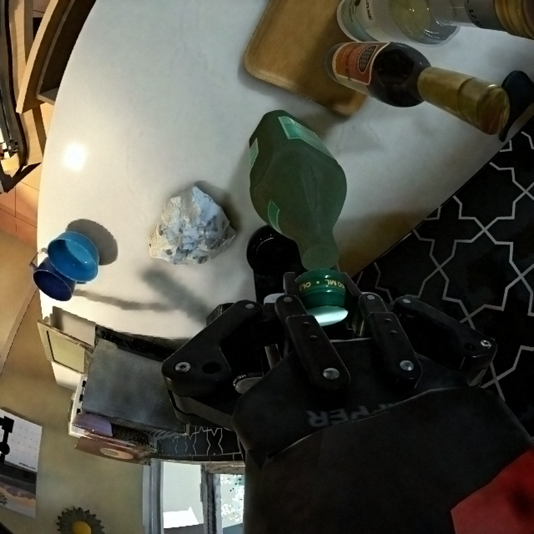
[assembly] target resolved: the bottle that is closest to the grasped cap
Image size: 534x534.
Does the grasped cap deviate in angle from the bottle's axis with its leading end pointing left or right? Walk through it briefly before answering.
Leading end at (318, 282)
20 mm back along its center line: (322, 311)
If it were straight, that would be at (325, 308)
The difference has a component of 3.8 px left
At about 1.75 px/mm, that's 3.8 / 1.75 = 2.2 mm
Its tail end leans asin(2.2 / 20) = 6° that way, so its leading end points right
Answer: Right
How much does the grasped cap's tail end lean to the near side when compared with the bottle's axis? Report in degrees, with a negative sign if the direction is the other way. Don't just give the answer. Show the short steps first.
If it were straight, the grasped cap would be seen about 52° from end-on
It's seen about 60° from end-on
Its tail end leans 60 - 52 = 8° to the far side, so its leading end points to the near side
Answer: -8
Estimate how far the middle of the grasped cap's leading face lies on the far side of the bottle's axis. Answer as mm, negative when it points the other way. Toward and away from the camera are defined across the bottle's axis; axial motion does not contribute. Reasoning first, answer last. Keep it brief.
Leading end at (318, 282), bottle at (320, 258)
Gap along the axis ≈ 14.9 mm
Pushed straight on, it lands at (313, 264)
Its miss has a component of 3.8 px to the far side
Scale that way ≈ 1.06 px/mm
Offset = 3.8 / 1.06 = 3.6 mm
Answer: 3.6
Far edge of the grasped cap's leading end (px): (322, 293)
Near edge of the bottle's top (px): (317, 244)
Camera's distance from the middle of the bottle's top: 16.7 cm
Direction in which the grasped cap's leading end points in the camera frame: [0.00, -0.82, 0.57]
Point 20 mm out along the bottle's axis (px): (327, 282)
